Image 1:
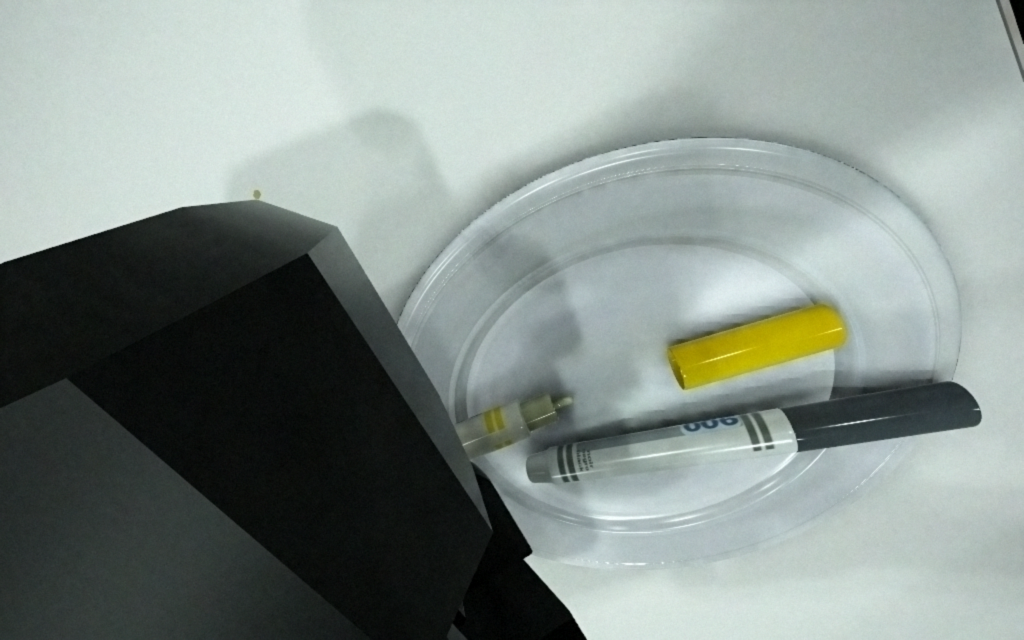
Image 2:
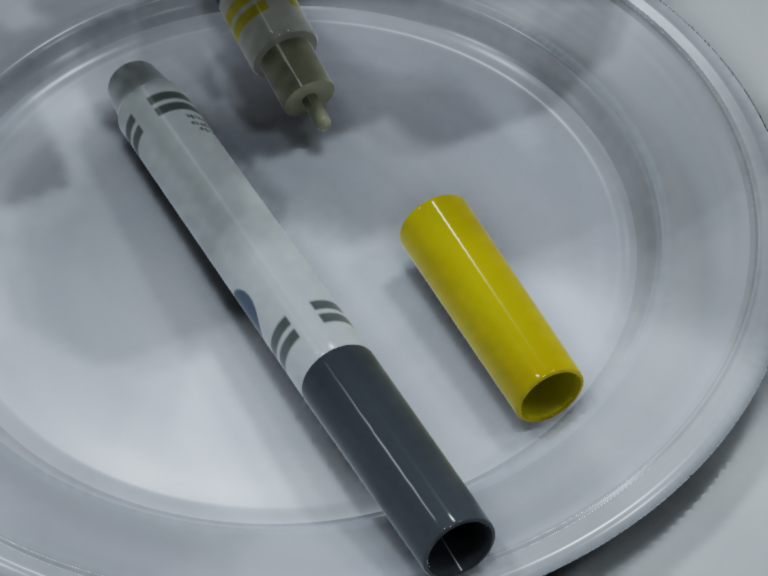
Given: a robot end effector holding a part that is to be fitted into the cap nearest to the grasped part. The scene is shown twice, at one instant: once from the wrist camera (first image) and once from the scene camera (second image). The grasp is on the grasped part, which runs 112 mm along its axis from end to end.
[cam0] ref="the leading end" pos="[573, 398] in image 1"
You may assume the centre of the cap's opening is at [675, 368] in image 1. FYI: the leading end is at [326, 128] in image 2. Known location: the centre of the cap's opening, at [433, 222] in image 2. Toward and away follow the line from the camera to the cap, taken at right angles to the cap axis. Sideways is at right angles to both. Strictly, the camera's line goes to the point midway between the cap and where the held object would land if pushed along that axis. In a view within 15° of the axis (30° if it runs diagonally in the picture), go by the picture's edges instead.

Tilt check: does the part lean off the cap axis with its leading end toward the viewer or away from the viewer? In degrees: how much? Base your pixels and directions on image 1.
7° away
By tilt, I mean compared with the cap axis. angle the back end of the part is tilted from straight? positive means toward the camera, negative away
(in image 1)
+7°
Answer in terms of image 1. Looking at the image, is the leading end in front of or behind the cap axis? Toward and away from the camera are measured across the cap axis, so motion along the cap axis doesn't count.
behind
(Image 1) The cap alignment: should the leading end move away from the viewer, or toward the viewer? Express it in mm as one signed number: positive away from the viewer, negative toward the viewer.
-7.9
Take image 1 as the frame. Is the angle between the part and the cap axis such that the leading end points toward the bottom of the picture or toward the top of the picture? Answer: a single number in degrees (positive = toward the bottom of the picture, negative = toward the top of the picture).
-5
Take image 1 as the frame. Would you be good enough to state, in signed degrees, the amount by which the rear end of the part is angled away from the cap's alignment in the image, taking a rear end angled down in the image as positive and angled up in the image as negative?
+5°
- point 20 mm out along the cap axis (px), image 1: [615, 386]
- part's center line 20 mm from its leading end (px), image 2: [283, 51]
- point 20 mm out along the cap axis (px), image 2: [385, 151]
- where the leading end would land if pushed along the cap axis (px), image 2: [408, 253]
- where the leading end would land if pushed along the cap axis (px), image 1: [672, 369]
